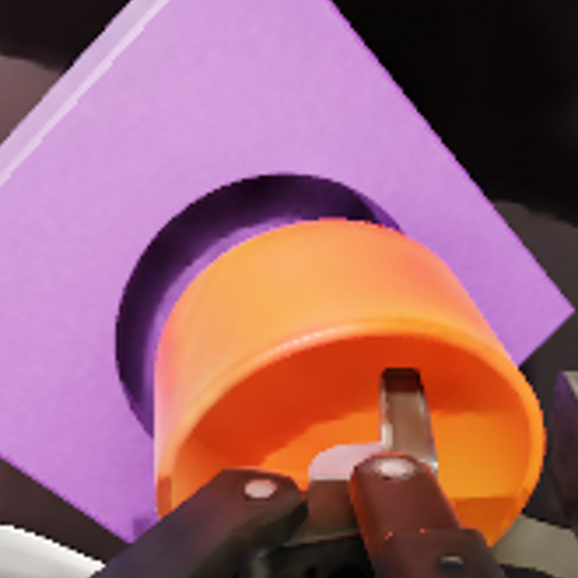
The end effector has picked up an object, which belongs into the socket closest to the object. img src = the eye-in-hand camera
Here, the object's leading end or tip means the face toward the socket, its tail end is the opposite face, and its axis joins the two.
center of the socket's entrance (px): [280, 339]
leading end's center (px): [316, 359]
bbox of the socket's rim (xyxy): [114, 173, 428, 483]
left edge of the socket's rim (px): [115, 358]
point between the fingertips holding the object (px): [482, 416]
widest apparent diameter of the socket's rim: 327 px
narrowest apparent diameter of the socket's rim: 296 px
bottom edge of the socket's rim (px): [282, 481]
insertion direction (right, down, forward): [-0.31, -0.42, 0.85]
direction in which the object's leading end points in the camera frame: [-0.18, -0.64, 0.75]
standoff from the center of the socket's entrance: 7.6 mm
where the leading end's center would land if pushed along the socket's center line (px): [303, 344]
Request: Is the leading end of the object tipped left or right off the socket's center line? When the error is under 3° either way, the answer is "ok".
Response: right
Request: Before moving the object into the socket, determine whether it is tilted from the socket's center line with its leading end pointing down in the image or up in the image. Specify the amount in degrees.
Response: 14.3° up
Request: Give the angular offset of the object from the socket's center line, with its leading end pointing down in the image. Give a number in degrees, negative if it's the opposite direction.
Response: -14.3
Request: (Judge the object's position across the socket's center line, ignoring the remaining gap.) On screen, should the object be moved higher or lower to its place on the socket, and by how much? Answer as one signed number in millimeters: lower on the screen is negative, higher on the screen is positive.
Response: +1.5 mm
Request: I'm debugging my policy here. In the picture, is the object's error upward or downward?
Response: Downward
